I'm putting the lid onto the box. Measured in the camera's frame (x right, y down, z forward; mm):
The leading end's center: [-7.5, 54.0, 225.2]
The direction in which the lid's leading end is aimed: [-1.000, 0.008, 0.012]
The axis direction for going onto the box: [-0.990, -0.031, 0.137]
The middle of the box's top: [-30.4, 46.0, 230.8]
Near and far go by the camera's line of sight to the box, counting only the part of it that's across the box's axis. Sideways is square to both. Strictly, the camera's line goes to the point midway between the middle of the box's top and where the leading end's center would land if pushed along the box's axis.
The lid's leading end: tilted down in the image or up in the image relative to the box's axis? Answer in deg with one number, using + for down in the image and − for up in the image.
3.8
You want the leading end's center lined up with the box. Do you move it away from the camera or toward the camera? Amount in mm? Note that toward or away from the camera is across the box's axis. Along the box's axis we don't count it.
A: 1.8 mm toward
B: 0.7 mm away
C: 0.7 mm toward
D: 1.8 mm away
B
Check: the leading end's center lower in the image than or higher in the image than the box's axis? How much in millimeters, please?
lower, 7.6 mm
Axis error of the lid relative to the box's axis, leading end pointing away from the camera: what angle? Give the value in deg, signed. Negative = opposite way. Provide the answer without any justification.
-6.5
